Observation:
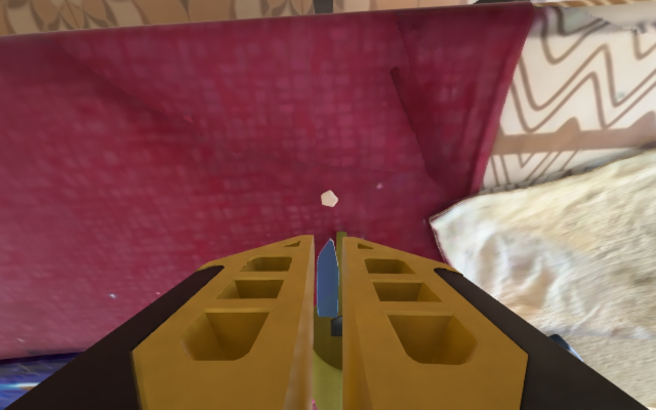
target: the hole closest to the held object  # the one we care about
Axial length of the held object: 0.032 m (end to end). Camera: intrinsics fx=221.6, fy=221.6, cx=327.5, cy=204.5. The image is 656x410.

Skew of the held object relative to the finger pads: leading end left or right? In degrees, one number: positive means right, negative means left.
0
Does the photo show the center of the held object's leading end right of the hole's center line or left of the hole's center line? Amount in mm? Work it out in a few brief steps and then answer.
Leading end at [327, 315], hole at [348, 325]
Gap along the axis ≈ 5.5 mm
Pushed straight in, it lands at [327, 324]
Its miss has a component of 20.6 px left
Scale that way ≈ 2.45 px/mm
Offset = 20.6 / 2.45 = 8.4 mm
So: left, 8.4 mm
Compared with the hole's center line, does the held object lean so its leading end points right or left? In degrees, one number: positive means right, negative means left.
1
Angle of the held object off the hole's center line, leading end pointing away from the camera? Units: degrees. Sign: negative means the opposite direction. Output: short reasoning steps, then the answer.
If it were straight, the held object would be seen about 36° from end-on
It's seen about 53° from end-on
Its back end leans 53 - 36 = 17° away from the camera, so its leading end points toward the camera
So: -17
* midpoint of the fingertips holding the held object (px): [328, 251]
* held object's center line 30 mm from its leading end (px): [328, 243]
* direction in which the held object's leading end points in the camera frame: [-0.01, 0.98, 0.18]
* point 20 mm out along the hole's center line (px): [350, 290]
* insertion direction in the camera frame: [0.00, 0.89, 0.46]
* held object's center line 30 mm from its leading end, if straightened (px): [327, 256]
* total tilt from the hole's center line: 17°
